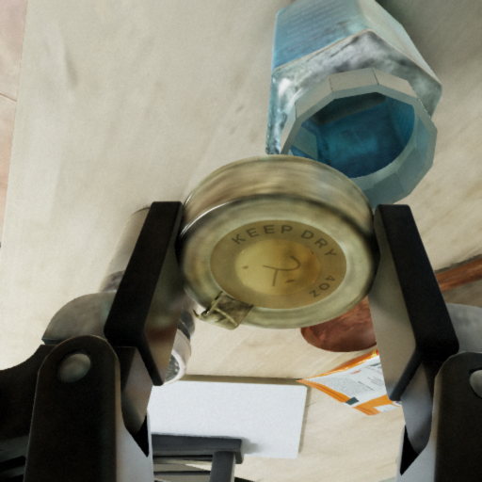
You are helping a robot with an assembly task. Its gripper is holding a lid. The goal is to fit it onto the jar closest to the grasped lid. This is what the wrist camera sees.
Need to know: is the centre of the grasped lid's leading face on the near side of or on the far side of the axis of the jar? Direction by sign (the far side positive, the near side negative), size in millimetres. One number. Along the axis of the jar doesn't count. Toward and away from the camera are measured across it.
3.4
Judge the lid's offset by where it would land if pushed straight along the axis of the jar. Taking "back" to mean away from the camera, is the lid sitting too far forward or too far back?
too far back
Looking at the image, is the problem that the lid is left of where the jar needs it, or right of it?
It's left of it.
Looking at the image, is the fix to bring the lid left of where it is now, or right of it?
The fix is to bring it right.
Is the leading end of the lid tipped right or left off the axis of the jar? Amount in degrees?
0°
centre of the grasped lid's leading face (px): (274, 235)
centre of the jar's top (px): (356, 159)
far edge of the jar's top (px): (357, 216)
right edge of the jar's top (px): (437, 148)
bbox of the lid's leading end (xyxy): [179, 153, 373, 294]
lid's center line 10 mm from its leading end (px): (274, 265)
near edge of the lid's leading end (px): (256, 154)
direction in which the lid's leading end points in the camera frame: [0.07, -0.70, 0.71]
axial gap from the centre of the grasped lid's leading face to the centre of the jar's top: 24.3 mm
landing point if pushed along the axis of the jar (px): (275, 180)
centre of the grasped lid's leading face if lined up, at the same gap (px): (370, 215)
